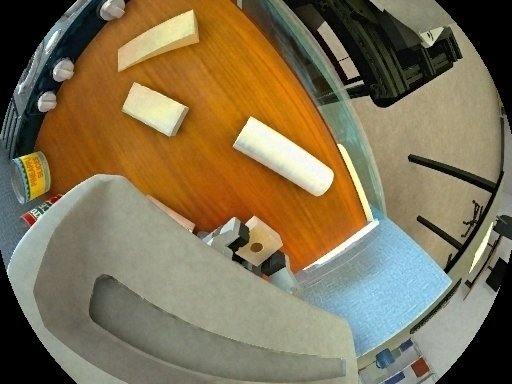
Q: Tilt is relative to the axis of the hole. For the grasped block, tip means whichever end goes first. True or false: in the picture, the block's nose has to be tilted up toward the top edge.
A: True

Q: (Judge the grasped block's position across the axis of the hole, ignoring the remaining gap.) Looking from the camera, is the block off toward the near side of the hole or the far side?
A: Near side

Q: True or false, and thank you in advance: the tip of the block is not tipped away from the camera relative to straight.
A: True

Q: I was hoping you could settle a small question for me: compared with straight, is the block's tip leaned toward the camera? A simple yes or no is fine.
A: Yes
